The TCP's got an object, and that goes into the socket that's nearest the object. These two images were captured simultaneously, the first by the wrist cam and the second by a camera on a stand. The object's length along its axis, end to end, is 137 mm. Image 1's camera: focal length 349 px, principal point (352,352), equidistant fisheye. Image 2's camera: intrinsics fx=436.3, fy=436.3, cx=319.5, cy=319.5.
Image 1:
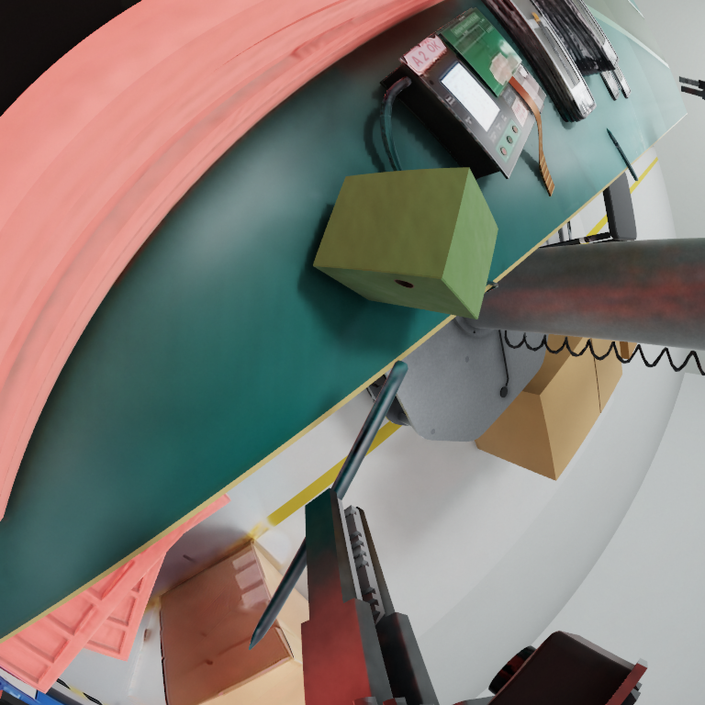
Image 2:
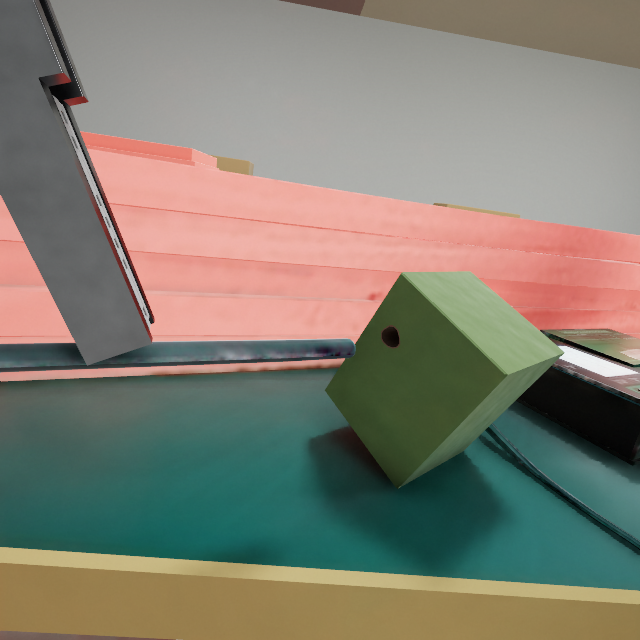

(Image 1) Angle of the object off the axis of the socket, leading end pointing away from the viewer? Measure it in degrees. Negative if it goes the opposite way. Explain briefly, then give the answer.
If it were straight, the object would be seen about 87° from end-on
It's seen about 78° from end-on
Its rear end leans 87 - 78 = 9° toward the viewer, so its leading end points away from the viewer
So: 9

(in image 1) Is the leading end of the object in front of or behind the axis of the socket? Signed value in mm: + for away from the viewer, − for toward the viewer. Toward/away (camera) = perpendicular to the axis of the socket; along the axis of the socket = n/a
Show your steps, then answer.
Image 1: leading end at (403,362), socket at (403,283)
Image 2: leading end at (352,348), socket at (390,337)
Let g be the gap along the axis, d the offset away from image 1's camera, and s the offset to the right in image 1
s ≈ 8.1 mm
In image 1 it looks 27.5 mm out along the axis: 0.96 g + 0.27 d - 0.01 s = 27.5
In image 2 it looks 1.0 mm across the axis (down is positive): 0.99 d - 0.13 s = 1.0
Solving: g = 28.1 mm, d = 2.1 mm
So: 2.1

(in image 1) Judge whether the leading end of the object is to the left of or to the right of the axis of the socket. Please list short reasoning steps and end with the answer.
Leading end at (403,362), socket at (403,283)
Gap along the axis ≈ 28.0 mm
Pushed straight in, it lands at (424,291)
Its miss has a component of 21.7 px to the right
Scale that way ≈ 2.67 px/mm
Offset = 21.7 / 2.67 = 8.1 mm
So: right

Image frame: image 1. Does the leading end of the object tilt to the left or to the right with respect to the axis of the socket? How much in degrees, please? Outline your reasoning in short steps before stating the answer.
Leading end at (403,362)
50 mm back along its center line: (341,485)
If it were straight, that would be at (362,488)
The difference has a component of 20.1 px to the left
At about 2.71 px/mm, that's 20.1 / 2.71 = 7.4 mm
Its rear end leans asin(7.4 / 50) = 9° that way, so its leading end points to the right
So: 9 degrees right
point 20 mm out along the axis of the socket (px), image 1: (388,334)
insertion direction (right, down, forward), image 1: [0.30, -0.95, 0.04]
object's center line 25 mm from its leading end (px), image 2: (270,350)
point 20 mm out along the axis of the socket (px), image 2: (349,345)
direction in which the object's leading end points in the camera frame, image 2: [0.84, 0.01, 0.54]
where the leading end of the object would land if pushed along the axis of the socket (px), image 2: (411,337)
